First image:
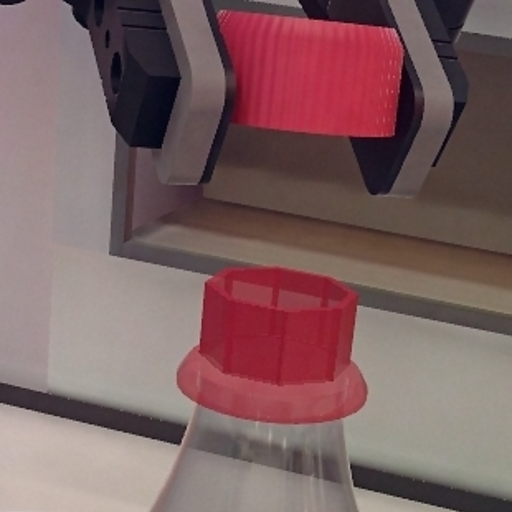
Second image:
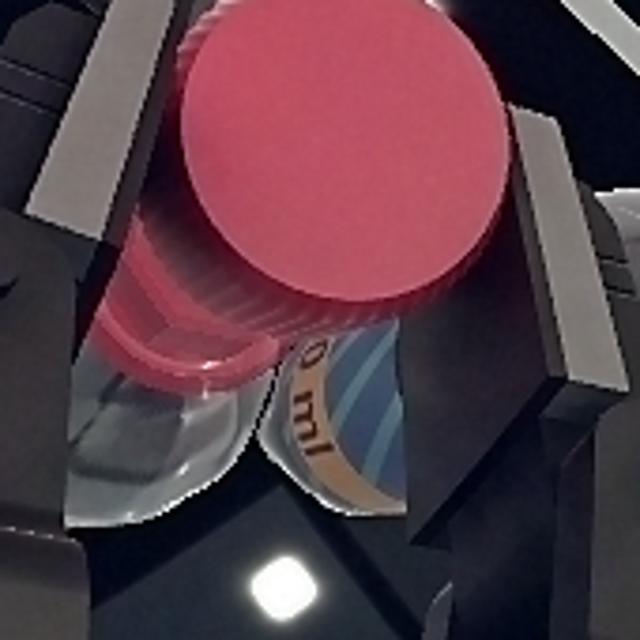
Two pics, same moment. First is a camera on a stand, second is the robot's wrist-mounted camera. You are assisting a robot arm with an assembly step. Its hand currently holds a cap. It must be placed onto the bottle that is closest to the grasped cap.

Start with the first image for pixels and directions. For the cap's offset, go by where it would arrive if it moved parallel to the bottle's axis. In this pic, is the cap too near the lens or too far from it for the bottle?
Too far
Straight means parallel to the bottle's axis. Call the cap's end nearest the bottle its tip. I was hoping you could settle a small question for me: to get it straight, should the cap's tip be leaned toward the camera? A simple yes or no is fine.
No
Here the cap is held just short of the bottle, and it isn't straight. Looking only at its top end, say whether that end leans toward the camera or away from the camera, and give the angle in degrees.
Away from the camera, 6°
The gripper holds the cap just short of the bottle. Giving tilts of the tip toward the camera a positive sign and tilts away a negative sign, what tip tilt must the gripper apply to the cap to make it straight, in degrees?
-6°
